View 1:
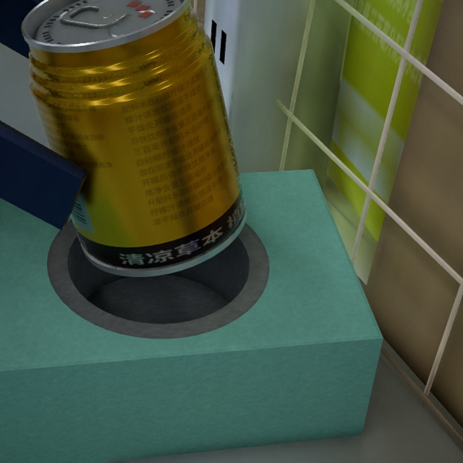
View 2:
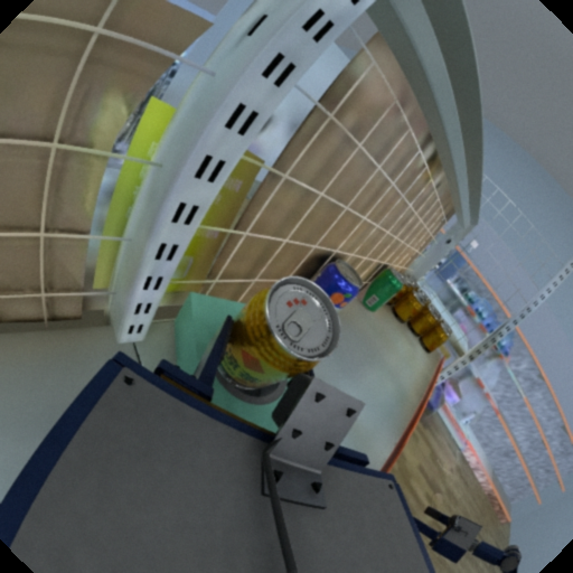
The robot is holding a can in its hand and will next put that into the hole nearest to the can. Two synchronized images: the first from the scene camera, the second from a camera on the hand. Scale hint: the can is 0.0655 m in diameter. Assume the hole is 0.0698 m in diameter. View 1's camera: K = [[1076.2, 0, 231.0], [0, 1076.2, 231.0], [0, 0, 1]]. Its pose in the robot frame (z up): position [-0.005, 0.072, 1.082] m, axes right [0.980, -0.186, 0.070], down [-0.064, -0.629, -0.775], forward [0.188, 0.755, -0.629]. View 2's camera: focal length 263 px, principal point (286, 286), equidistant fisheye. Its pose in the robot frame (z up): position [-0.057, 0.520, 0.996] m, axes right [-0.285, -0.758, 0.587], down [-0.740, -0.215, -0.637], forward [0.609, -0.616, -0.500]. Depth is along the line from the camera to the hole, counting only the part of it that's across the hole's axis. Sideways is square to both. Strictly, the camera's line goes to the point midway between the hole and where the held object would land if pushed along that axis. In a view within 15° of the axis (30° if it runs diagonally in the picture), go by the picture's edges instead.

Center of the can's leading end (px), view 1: (164, 225)
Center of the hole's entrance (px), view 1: (159, 260)
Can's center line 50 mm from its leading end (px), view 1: (133, 112)
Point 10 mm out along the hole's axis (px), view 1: (159, 240)
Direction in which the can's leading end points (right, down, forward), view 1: [0.19, 0.81, 0.55]
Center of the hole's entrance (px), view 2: (250, 362)
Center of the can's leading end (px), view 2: (247, 354)
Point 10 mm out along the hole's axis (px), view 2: (256, 357)
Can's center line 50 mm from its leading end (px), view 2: (275, 336)
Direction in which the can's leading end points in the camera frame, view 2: [-0.53, 0.47, 0.70]
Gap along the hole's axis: 10.0 mm
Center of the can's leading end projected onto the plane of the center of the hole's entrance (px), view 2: (242, 359)
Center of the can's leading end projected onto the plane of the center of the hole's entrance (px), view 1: (163, 245)

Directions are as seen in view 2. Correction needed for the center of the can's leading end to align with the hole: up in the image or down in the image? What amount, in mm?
Down, 7.7 mm

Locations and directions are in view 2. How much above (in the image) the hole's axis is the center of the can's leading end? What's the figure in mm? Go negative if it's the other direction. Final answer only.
7.7

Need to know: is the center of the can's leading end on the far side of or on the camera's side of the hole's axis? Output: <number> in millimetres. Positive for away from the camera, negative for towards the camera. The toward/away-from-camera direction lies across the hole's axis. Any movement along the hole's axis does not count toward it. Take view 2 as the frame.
-5.2

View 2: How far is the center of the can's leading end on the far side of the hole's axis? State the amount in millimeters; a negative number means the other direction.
-5.2

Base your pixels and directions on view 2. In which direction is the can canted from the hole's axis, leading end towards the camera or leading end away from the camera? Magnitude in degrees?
Away, 14°
